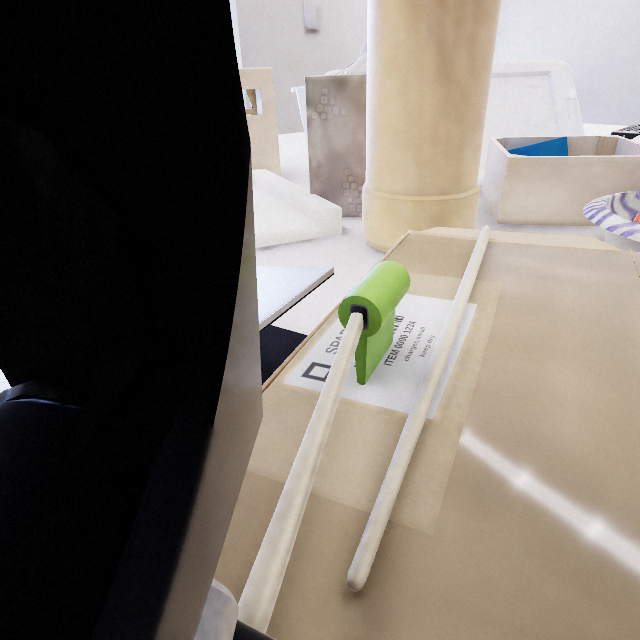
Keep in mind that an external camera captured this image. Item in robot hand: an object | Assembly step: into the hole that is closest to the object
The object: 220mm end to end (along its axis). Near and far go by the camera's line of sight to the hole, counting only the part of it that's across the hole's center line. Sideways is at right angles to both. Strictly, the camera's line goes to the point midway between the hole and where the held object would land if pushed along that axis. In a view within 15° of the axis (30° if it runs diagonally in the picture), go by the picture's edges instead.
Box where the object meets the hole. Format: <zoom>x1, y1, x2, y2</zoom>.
<zoom>290, 270, 390, 370</zoom>
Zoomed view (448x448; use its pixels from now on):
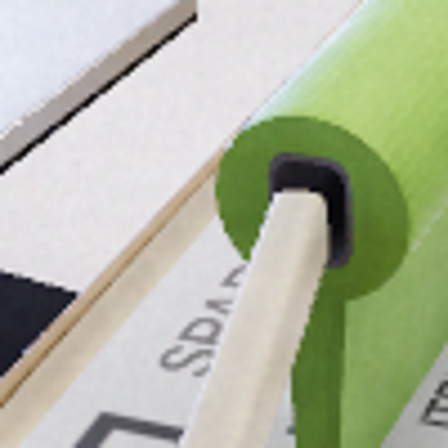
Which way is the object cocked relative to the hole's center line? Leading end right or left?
left
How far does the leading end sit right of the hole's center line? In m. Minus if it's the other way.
0.0002
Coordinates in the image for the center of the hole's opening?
[310, 210]
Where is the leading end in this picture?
[301, 225]
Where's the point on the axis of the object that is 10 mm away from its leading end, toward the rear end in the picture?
[271, 311]
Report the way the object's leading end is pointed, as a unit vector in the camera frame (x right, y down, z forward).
[0.25, -0.51, 0.82]
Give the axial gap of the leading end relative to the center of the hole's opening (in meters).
0.0019
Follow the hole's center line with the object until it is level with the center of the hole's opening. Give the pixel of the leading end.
[312, 211]
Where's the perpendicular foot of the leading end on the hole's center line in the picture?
[299, 223]
